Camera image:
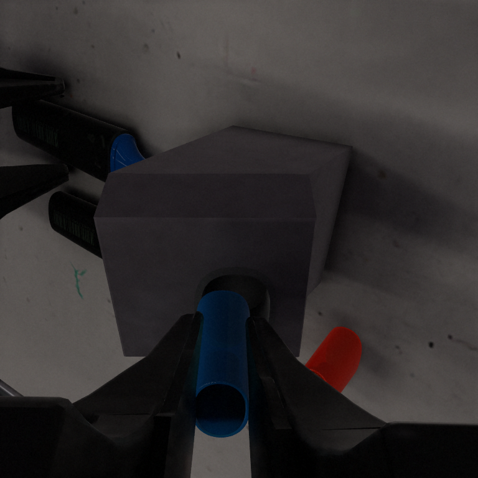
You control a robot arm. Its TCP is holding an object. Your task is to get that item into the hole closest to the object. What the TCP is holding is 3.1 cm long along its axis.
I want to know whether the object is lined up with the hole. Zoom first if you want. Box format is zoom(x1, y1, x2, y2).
zoom(100, 180, 350, 430)
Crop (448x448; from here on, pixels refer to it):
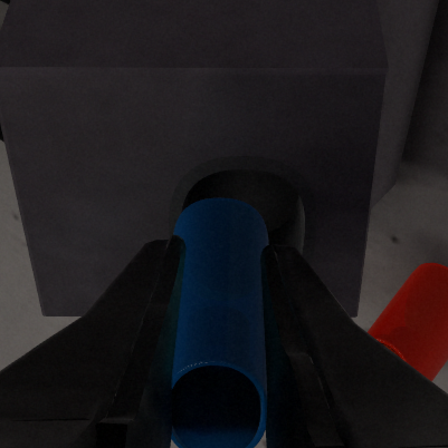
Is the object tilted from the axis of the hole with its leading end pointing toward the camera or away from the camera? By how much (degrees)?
0°
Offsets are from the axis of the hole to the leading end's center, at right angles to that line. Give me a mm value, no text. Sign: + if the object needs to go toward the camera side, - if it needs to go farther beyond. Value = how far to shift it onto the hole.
-4.0
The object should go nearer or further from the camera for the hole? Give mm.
Further, 4.0 mm.
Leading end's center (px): [221, 253]
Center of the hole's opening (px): [242, 235]
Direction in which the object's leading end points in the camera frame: [0.00, -0.64, 0.77]
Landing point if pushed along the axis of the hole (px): [221, 219]
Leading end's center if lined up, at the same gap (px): [242, 268]
